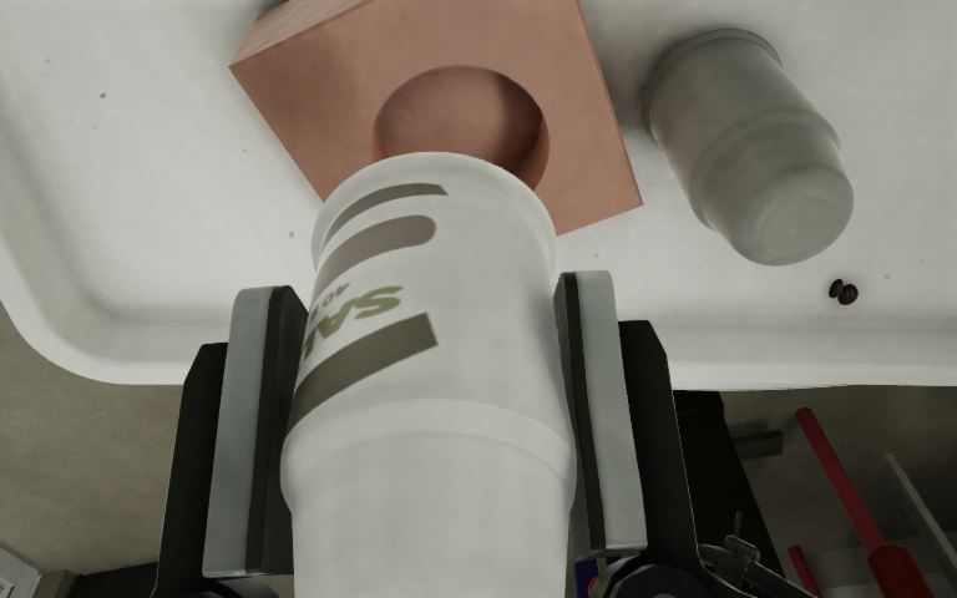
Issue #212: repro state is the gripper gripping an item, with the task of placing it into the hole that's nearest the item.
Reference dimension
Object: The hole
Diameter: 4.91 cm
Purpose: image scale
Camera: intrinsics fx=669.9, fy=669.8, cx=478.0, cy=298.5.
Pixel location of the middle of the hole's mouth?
(460, 152)
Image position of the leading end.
(435, 251)
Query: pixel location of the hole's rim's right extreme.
(549, 151)
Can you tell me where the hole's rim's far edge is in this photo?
(460, 225)
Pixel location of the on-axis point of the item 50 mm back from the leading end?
(432, 493)
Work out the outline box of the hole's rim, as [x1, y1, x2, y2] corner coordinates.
[370, 65, 549, 225]
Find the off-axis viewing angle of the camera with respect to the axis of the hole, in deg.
29°
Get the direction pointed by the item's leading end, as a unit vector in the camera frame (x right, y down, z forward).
[-0.04, -0.69, 0.72]
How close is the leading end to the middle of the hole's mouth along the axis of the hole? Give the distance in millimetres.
65.7 mm
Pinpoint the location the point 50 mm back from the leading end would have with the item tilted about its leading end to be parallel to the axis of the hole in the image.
(432, 487)
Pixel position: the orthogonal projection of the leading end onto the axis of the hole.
(466, 315)
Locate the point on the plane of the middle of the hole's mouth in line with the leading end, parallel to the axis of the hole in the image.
(437, 96)
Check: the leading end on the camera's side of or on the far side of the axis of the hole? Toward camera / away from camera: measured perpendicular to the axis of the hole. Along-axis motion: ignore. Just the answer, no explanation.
Camera's side
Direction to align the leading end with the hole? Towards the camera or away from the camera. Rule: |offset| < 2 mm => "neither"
Away
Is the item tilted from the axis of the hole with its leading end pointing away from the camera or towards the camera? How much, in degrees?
Towards, 2°
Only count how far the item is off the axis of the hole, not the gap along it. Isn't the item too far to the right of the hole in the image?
No
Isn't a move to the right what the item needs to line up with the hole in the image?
Yes
